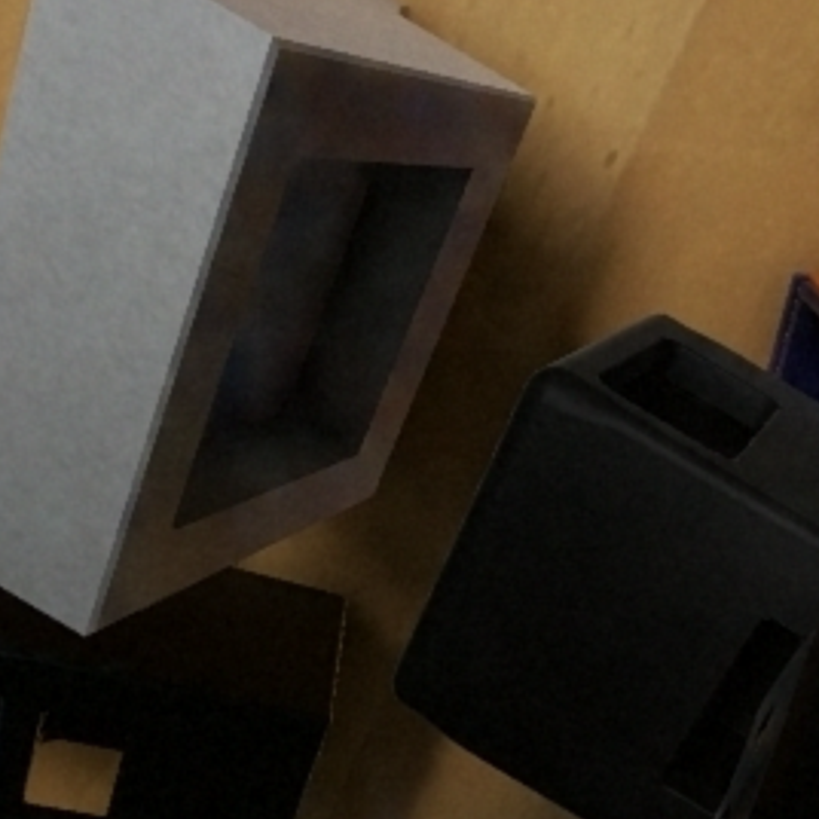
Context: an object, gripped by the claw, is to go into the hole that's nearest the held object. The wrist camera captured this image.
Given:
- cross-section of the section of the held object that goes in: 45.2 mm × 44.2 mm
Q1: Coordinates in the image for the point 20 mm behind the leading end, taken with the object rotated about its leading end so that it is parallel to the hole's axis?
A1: (662, 570)
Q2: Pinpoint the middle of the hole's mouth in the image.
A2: (333, 336)
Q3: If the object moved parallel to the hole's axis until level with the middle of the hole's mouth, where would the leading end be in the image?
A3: (299, 353)
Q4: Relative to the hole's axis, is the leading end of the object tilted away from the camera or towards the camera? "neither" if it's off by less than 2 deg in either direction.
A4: neither
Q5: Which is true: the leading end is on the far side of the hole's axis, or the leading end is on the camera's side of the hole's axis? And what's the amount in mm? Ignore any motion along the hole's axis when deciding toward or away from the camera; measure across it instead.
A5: 6.0 mm to the camera's side
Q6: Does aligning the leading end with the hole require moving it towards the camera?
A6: no
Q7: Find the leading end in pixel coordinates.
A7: (522, 487)
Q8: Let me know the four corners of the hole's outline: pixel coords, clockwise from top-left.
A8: (295, 157), (473, 167), (358, 454), (169, 532)
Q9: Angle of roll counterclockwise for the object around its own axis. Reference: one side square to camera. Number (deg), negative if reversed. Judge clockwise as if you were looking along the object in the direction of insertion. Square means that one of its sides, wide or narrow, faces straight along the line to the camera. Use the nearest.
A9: 25
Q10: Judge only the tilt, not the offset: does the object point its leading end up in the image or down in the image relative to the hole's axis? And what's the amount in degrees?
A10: 0 deg
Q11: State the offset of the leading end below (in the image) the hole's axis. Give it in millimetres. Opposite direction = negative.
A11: 4.1
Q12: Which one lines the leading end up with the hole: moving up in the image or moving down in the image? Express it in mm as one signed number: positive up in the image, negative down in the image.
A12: 4.1
